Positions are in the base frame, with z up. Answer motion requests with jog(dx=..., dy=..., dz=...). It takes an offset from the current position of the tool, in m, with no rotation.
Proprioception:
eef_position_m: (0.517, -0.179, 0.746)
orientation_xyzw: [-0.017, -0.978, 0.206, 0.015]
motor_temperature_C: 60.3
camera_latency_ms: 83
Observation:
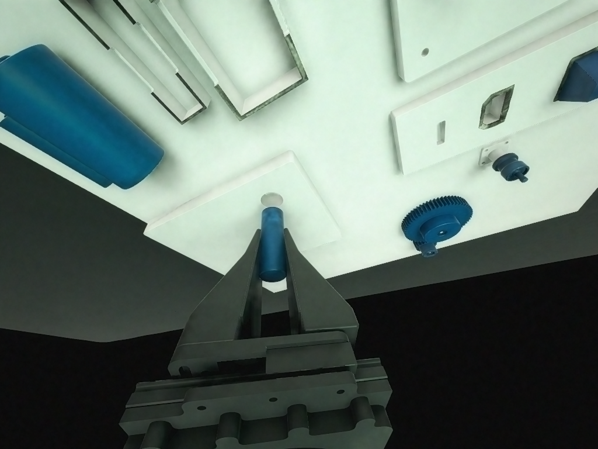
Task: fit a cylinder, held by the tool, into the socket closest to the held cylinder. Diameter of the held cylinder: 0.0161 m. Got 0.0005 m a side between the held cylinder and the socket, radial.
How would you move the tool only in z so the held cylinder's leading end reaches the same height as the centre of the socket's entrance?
jog(dx=0.000, dy=0.000, dz=-0.015)
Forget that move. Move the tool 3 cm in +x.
jog(dx=0.030, dy=0.000, dz=0.000)
